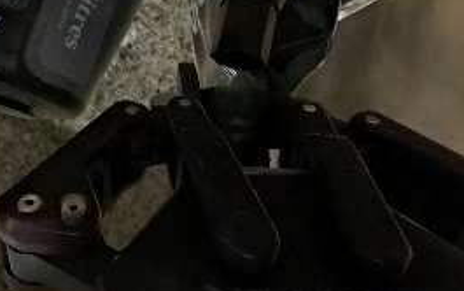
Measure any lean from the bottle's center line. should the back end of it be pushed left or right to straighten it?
left
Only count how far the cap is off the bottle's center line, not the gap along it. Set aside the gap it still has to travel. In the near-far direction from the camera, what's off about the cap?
It's too near the camera.
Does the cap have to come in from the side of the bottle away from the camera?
No
